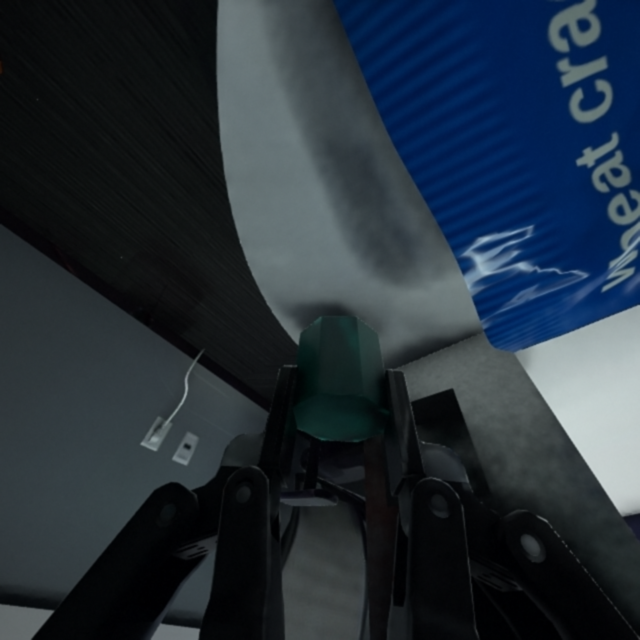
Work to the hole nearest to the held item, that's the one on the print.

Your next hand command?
Tilt the held item's rear end 7.5 deg up in the image, pivoting on its leading end. Move the held item 19.5 mm towards the camera. Then guide it straight in.
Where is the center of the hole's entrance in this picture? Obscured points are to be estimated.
[422, 444]
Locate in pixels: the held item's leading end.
[366, 394]
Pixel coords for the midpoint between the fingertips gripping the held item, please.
[340, 377]
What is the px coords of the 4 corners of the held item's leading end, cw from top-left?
[350, 368], [377, 352], [389, 431], [354, 444]
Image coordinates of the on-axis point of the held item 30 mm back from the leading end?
[319, 366]
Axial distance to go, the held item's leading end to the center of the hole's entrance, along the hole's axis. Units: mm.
24.2 mm
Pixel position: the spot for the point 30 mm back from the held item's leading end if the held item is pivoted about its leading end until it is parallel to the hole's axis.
[325, 358]
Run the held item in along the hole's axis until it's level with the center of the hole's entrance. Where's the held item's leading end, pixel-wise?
[394, 418]
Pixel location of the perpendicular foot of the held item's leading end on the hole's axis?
[392, 419]
